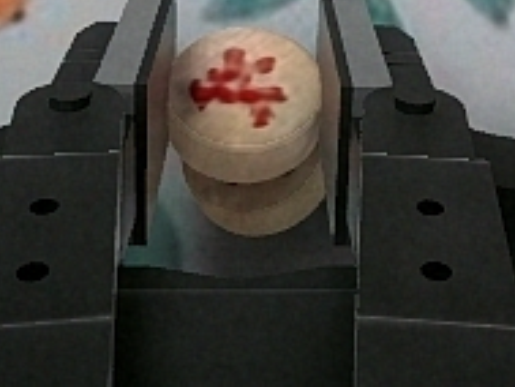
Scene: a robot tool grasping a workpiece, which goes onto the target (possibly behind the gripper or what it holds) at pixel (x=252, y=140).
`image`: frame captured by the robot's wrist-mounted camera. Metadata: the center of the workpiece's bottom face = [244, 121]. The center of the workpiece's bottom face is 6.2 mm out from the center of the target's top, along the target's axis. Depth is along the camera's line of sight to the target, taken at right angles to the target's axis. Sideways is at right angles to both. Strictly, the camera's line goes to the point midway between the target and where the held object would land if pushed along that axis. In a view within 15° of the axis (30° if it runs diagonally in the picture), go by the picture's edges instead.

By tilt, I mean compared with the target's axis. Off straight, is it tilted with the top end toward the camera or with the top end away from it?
Top away
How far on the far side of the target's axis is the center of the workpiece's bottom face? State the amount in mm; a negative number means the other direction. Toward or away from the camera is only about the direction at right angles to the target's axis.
-0.3
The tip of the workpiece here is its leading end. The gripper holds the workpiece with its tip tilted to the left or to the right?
The tip is tilted to the left.
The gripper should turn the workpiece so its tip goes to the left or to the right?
So the tip goes to the right.
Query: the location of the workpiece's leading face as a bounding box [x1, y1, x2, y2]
[166, 64, 321, 187]
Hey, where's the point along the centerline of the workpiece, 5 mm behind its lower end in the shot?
[245, 100]
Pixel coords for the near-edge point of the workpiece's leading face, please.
[274, 182]
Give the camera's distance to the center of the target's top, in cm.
16.8 cm
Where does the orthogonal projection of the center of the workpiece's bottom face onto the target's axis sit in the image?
[242, 120]
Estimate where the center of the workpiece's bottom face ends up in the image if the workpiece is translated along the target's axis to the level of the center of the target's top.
[253, 141]
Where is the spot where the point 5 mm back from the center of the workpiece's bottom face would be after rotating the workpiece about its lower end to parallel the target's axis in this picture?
[236, 105]
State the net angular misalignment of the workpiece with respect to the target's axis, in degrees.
17°
